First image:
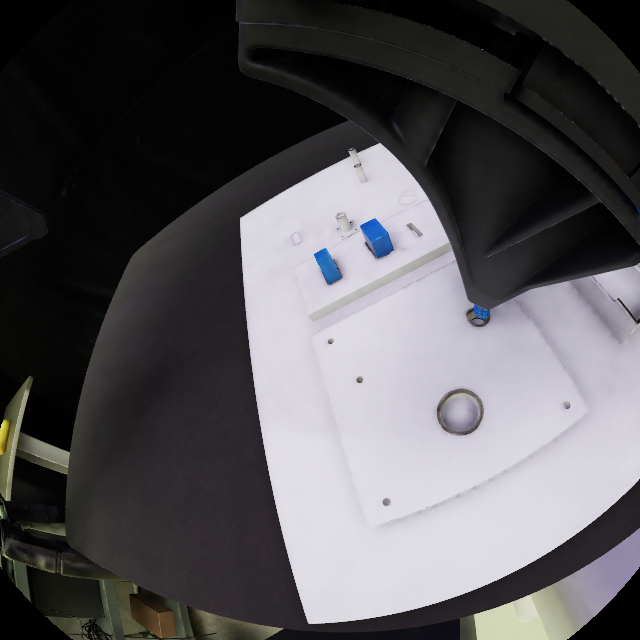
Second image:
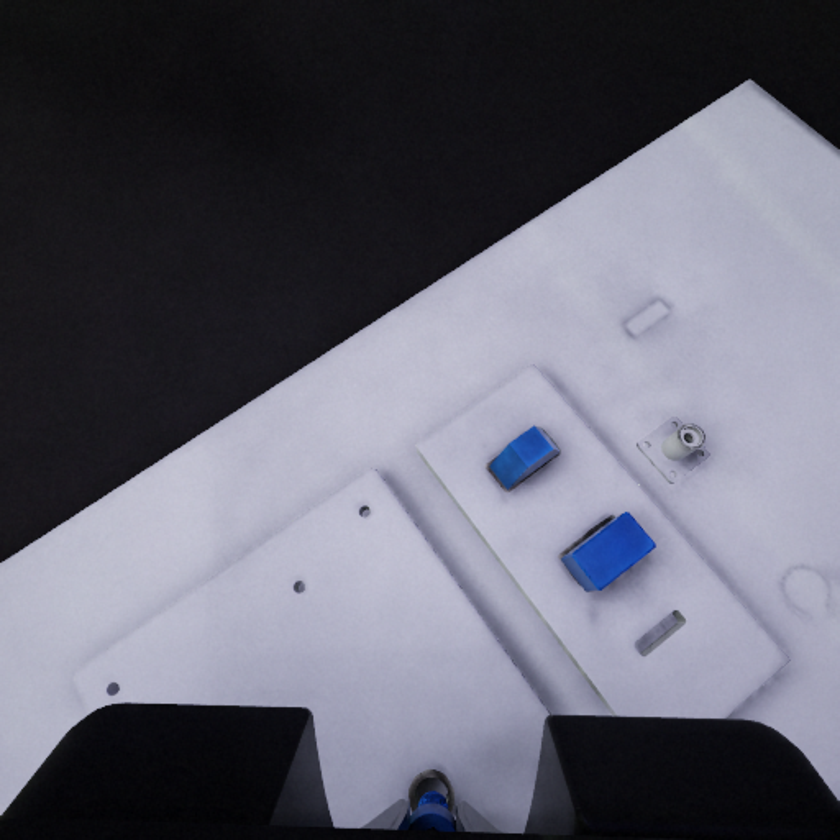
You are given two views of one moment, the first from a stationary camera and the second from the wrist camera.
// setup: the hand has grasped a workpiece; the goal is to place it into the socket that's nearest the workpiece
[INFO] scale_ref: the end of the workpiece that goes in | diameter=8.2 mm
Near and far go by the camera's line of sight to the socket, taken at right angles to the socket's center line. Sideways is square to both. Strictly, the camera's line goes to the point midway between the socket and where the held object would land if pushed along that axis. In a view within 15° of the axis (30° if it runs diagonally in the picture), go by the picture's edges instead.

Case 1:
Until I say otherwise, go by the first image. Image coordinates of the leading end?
(481, 311)
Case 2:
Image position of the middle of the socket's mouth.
(478, 316)
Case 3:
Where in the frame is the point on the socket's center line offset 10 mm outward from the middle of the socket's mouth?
(479, 305)
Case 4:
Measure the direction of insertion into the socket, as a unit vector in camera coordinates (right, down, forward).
[0.42, 0.52, 0.75]
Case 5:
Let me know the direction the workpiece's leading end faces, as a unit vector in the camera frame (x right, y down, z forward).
[0.43, 0.52, 0.74]
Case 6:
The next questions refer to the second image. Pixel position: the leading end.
(433, 808)
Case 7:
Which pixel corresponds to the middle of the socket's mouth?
(431, 796)
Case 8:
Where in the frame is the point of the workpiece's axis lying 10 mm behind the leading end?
(432, 820)
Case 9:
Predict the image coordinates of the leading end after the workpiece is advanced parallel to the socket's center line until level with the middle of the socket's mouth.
(433, 803)
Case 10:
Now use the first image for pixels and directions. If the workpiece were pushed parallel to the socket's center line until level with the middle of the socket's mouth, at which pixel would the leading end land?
(481, 315)
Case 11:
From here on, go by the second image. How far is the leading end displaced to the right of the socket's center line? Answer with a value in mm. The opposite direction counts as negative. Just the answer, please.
0.5
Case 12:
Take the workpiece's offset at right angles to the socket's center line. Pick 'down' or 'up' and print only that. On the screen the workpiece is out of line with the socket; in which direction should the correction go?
up
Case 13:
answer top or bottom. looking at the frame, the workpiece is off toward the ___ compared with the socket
bottom
